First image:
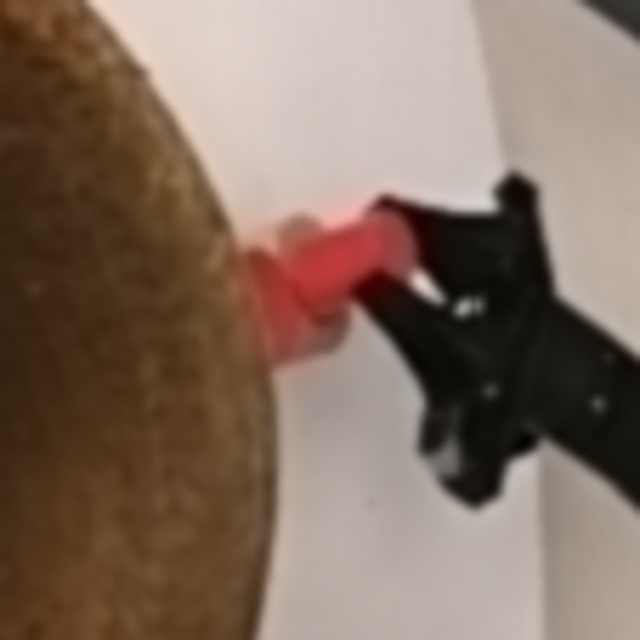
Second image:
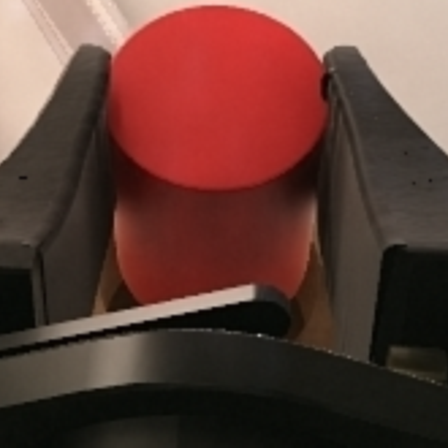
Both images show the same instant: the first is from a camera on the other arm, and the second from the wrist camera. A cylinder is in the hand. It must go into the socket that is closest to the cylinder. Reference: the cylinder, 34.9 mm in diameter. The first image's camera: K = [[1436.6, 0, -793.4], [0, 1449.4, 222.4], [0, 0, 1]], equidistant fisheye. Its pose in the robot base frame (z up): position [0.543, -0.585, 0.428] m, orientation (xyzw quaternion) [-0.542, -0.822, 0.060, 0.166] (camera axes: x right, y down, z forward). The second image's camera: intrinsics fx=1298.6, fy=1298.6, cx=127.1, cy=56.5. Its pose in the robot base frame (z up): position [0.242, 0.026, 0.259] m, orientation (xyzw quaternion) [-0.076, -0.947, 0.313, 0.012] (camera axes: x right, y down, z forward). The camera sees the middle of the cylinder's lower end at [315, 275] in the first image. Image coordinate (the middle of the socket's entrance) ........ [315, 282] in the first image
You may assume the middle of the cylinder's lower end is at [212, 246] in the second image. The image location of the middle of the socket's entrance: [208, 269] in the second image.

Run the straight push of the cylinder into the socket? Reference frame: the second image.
No. Move the cylinder 3.6 mm to the near side. Then guide it straight in.
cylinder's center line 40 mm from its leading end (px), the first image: [381, 253]
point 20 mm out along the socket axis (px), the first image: [348, 271]
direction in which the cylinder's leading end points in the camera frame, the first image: [-0.19, 0.27, 0.94]
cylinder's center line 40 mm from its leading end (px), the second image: [215, 124]
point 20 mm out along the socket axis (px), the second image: [211, 214]
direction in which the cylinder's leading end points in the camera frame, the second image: [0.04, 0.60, 0.80]
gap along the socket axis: 2.0 mm
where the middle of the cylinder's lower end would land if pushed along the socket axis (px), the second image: [212, 251]
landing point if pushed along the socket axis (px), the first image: [311, 277]
